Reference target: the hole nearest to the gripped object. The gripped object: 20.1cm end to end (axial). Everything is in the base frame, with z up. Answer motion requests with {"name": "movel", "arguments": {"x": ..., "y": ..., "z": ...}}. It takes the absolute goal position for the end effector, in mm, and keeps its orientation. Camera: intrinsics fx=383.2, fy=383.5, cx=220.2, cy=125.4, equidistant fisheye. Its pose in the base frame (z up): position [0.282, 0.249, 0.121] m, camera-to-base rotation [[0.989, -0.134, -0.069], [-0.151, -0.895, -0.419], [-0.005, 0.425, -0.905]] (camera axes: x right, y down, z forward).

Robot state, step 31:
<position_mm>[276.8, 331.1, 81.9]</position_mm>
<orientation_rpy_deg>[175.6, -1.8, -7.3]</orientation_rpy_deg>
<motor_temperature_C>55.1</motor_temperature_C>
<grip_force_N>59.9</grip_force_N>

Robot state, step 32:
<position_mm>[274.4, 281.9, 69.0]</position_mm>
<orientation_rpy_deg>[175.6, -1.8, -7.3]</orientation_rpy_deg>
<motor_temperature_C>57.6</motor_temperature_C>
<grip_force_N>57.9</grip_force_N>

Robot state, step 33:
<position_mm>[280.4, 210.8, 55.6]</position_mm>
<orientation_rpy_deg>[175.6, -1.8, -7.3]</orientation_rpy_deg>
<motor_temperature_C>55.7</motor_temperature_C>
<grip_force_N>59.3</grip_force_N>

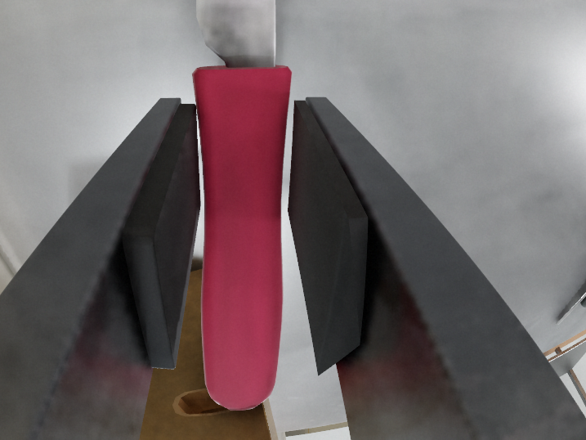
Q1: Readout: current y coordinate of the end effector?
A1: 210.8 mm
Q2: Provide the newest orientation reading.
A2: [175.6, -1.8, -7.3]
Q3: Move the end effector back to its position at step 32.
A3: {"name": "movel", "arguments": {"x": 274.4, "y": 281.9, "z": 69.0}}
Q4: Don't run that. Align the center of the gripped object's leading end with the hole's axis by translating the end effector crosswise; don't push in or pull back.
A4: {"name": "movel", "arguments": {"x": 269.7, "y": 209.5, "z": 51.5}}
